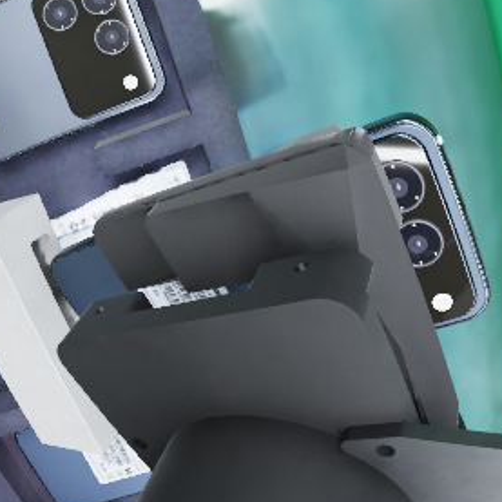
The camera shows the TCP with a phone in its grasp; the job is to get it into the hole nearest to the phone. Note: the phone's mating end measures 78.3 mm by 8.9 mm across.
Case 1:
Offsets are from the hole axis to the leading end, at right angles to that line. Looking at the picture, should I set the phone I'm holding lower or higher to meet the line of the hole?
higher

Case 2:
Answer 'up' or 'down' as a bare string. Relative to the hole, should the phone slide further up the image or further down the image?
up

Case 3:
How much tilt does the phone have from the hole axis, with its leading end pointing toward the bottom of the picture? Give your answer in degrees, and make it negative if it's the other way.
11

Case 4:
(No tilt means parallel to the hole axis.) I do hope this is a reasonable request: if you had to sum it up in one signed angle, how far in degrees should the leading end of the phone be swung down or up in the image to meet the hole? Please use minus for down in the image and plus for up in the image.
+11°

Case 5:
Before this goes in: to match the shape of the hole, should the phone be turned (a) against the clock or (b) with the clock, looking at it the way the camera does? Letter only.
b

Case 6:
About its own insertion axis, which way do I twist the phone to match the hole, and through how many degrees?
Clockwise, through 6 degrees.

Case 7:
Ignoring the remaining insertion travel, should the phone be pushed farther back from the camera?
No.

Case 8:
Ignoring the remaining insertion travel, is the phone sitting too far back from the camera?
Yes.

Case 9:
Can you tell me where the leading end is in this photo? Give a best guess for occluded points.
(94, 329)

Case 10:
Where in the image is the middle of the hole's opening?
(76, 319)

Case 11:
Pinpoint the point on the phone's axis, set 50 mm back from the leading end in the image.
(184, 303)

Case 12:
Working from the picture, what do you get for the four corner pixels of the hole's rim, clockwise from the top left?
(29, 243), (47, 231), (118, 384), (105, 399)

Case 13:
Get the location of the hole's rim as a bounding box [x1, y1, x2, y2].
[29, 231, 118, 399]

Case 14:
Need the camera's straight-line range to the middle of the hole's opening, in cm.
25.0 cm

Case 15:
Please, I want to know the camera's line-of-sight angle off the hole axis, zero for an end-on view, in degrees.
44°

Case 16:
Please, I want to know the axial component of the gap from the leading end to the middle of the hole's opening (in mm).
4.8 mm

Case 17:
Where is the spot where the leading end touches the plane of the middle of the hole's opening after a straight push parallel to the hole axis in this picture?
(87, 329)
